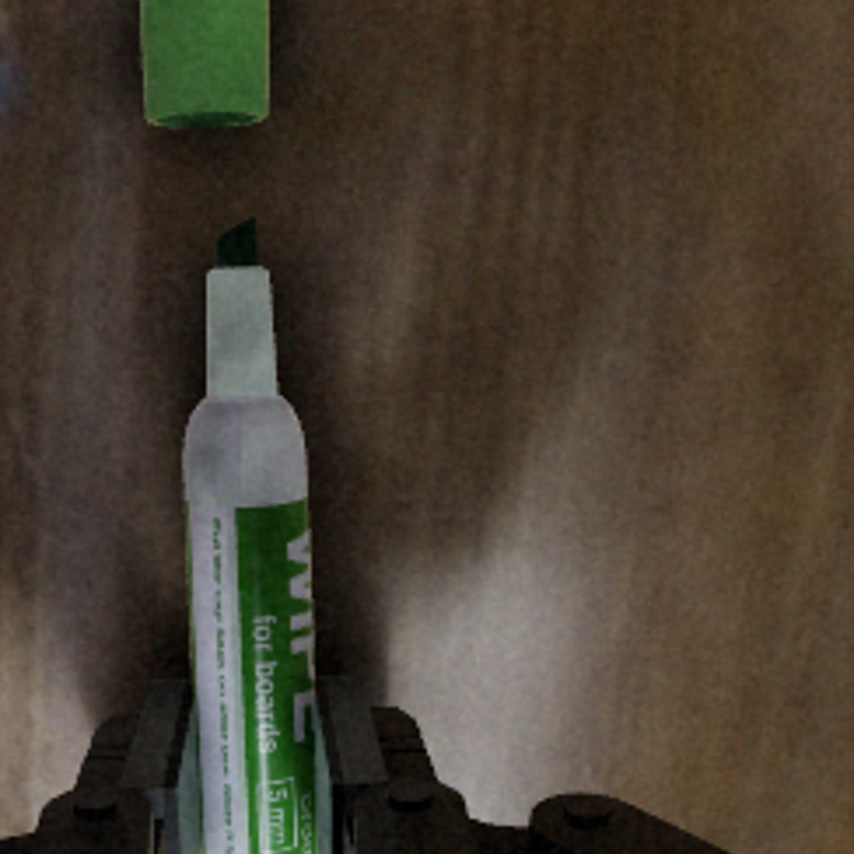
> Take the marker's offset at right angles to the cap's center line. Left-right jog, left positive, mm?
4 mm

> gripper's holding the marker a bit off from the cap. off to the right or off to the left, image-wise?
to the right

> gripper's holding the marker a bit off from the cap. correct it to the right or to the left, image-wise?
to the left
